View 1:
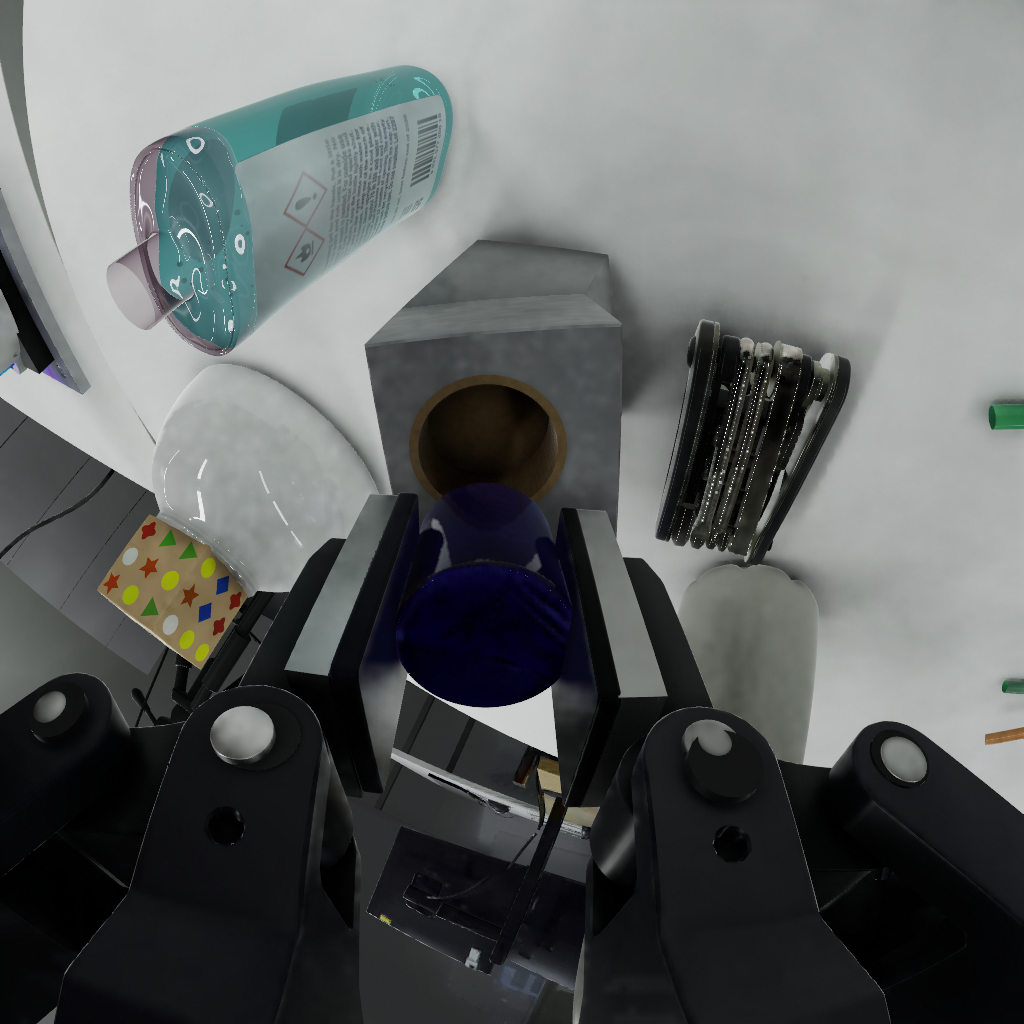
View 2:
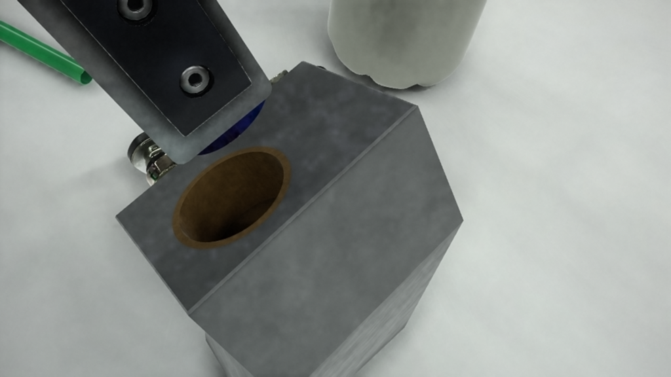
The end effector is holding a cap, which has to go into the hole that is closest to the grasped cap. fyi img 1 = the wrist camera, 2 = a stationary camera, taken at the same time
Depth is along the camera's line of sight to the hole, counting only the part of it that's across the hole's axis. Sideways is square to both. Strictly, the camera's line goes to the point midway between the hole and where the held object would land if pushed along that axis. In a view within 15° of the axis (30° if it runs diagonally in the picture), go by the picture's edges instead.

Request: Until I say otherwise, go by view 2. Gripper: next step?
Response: Swing the cap's tail end 8 deg right, pivoting on its leading end. Shift the cap 9.0 mm left. Then push it straight in.
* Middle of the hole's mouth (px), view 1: x=487, y=451
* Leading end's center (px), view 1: x=485, y=543
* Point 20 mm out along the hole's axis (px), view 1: x=487, y=506
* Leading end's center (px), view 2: x=223, y=113
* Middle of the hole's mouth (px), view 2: x=230, y=194
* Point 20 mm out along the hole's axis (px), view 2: x=179, y=129
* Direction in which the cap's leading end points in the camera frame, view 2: [0.49, 0.57, 0.66]
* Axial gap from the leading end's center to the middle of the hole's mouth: 17.2 mm
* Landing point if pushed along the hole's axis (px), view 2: x=263, y=170
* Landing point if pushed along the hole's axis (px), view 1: x=485, y=492
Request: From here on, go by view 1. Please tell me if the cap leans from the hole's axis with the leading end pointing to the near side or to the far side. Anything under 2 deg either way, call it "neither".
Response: Far side
